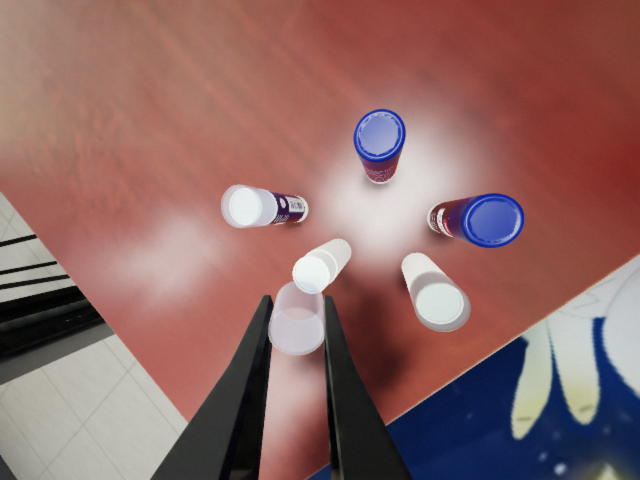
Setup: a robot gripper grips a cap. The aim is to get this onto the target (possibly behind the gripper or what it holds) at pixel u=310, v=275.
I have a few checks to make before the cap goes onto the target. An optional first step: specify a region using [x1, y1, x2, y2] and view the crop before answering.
[260, 220, 390, 350]
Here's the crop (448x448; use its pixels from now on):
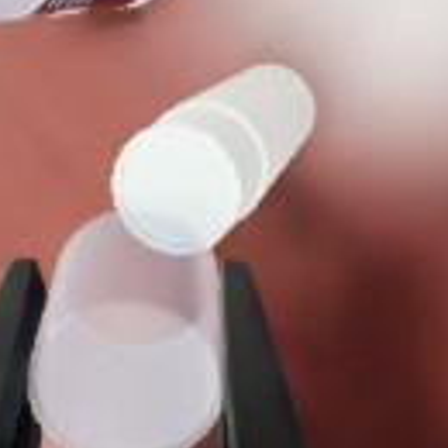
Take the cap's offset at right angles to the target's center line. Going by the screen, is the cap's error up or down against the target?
The error is down on the screen.
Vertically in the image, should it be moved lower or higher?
Higher
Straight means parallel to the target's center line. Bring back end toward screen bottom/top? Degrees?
Toward screen top, 11.3°
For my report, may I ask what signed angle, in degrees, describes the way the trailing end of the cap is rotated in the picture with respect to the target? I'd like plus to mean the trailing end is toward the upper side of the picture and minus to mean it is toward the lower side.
-11.3°
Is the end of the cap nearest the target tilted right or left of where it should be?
left
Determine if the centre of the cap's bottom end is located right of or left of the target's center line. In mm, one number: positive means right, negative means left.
-1.8
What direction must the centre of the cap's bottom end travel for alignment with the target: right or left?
Right
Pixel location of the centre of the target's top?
(174, 190)
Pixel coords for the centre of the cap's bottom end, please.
(137, 281)
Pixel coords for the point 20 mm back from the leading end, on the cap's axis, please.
(129, 364)
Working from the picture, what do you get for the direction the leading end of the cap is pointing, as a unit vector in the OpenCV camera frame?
[-0.02, -0.30, 0.95]
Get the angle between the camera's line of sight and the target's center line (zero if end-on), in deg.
22.2°
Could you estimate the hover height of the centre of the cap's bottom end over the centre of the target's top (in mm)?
13.8 mm
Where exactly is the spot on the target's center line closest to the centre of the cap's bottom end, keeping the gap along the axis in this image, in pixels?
(148, 212)
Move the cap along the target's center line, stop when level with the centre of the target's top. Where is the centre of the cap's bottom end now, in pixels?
(164, 252)
